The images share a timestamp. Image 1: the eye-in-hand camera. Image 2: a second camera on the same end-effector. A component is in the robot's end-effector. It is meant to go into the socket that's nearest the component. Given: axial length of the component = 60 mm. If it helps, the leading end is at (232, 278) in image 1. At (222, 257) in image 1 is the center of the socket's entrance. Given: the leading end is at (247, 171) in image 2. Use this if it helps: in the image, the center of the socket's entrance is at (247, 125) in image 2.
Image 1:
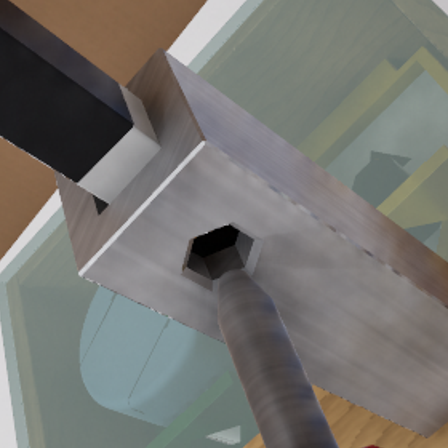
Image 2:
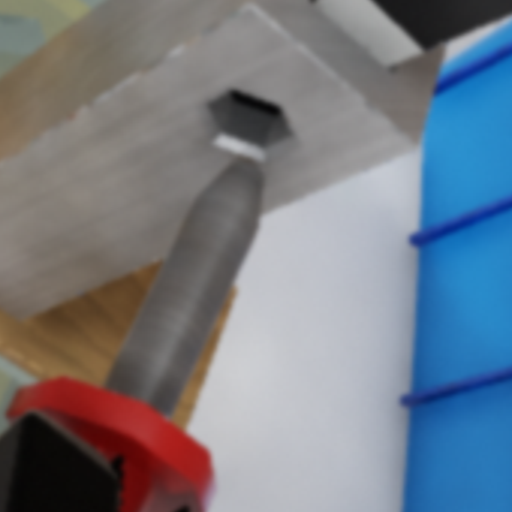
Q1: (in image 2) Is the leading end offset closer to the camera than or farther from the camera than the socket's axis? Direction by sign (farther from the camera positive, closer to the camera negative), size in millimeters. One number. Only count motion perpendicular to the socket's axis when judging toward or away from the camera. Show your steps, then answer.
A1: Image 2: leading end at (247, 171), socket at (247, 125)
Image 1: leading end at (232, 278), socket at (222, 257)
Let g be the gap along the axis, d the offset away from image 2's camera, and s the offset to the right in image 2
s ≈ 1.4 mm
In image 2 it looks 3.7 mm out along the axis: 0.8 g + 0.61 d = 3.7
In image 1 it looks 0.1 mm across the axis (right is positive): 0.84 d + 0.54 s = 0.1
Solving: g = 5.2 mm, d = -0.8 mm
Answer: -0.8

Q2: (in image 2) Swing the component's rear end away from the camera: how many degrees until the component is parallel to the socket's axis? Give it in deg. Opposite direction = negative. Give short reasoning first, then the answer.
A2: Leading end at (247, 171)
20 mm back along its center line: (156, 361)
If it were straight, that would be at (174, 365)
The difference has a component of 3.8 px farther from the camera
At about 5.63 px/mm, that's 3.8 / 5.63 = 0.7 mm
Its rear end leans asin(0.7 / 20) = 2° that way, so its leading end points closer to the camera
Answer: -2

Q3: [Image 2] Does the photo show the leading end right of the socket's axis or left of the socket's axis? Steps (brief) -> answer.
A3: Leading end at (247, 171), socket at (247, 125)
Gap along the axis ≈ 5.3 mm
Pushed straight in, it lands at (264, 126)
Its miss has a component of 15.8 px right
Scale that way ≈ 11.39 px/mm
Offset = 15.8 / 11.39 = 1.4 mm
Answer: right
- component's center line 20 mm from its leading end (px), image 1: (297, 435)
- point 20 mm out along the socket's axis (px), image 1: (280, 392)
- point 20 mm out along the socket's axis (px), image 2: (177, 309)
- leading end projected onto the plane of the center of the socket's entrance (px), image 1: (218, 247)
